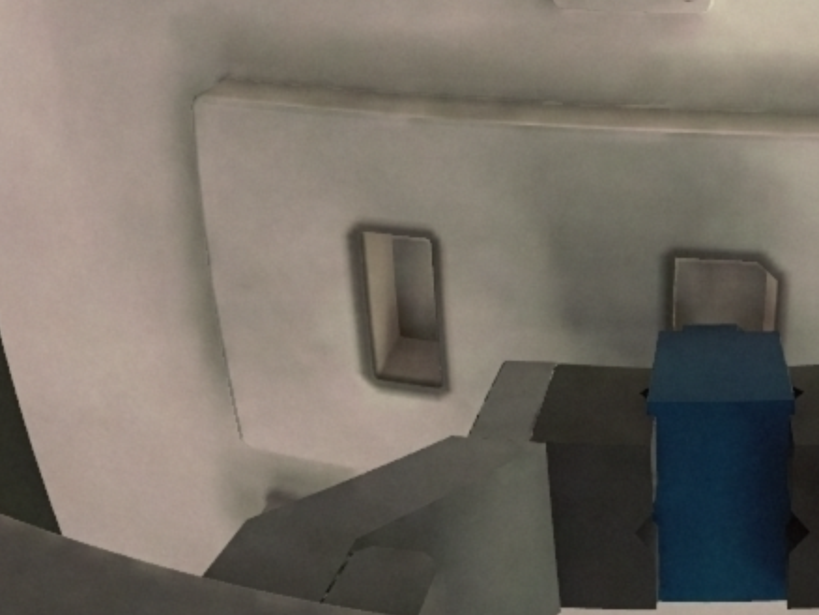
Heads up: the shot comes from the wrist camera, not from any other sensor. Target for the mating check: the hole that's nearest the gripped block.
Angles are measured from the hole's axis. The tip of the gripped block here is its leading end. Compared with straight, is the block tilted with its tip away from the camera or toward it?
It's tilted with its tip away from the camera.

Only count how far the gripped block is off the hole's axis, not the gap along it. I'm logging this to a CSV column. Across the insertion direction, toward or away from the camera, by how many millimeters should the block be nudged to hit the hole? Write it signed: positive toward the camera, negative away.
4

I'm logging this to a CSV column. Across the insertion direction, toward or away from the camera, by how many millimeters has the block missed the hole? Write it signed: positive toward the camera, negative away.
-4

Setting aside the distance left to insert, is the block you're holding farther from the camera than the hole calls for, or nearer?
Farther

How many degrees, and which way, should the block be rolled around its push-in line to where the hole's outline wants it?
3° clockwise.

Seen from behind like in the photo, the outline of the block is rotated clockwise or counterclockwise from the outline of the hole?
counterclockwise
